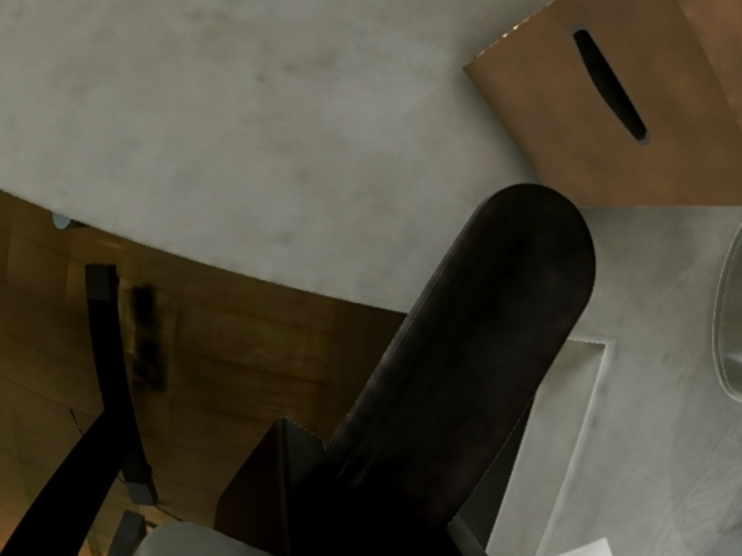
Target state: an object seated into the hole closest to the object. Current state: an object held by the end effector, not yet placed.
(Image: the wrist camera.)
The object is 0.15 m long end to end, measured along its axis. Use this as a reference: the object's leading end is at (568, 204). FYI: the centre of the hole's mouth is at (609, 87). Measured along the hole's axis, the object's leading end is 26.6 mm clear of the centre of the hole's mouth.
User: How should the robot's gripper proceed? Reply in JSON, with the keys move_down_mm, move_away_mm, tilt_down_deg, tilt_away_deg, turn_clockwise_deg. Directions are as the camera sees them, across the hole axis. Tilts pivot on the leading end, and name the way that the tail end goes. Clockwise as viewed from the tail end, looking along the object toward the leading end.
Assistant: {"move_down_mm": -10.3, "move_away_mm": 1.9, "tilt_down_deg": -12, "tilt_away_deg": 2, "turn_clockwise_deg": 0}
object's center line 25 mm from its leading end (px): (489, 336)
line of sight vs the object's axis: 61.1°
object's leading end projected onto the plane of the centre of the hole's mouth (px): (649, 120)
